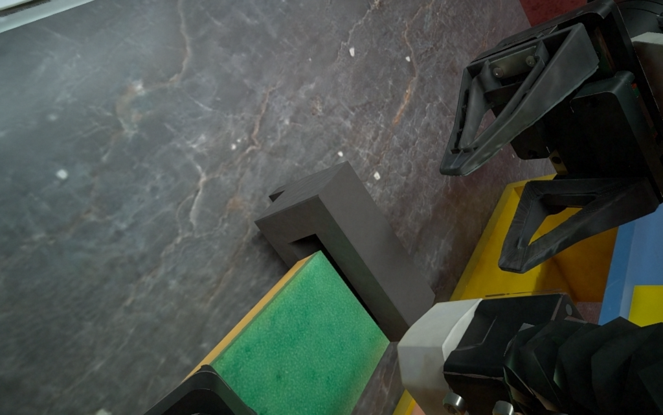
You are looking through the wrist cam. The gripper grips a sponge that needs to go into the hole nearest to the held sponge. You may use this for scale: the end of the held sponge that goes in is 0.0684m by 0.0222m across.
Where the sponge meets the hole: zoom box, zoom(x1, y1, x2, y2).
zoom(200, 125, 490, 415)
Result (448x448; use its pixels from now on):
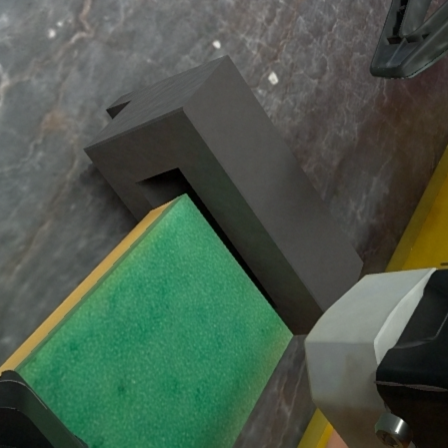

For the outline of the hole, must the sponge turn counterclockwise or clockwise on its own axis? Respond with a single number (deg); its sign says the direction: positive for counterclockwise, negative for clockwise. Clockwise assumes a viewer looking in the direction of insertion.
-7.0

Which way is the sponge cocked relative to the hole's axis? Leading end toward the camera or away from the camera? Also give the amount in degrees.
0.4° away

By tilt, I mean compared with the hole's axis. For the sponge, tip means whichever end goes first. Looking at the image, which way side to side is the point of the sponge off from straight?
Right

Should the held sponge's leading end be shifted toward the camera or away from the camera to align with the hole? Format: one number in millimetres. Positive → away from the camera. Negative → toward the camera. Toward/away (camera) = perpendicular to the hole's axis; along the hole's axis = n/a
-2.4
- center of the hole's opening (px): (207, 245)
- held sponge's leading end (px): (221, 271)
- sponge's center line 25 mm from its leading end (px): (187, 317)
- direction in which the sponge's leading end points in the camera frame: [0.50, -0.49, 0.71]
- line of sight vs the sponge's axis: 53.5°
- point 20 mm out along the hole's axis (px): (183, 283)
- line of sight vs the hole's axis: 52.7°
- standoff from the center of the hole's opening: 4.7 mm
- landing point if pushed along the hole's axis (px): (226, 262)
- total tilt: 5.3°
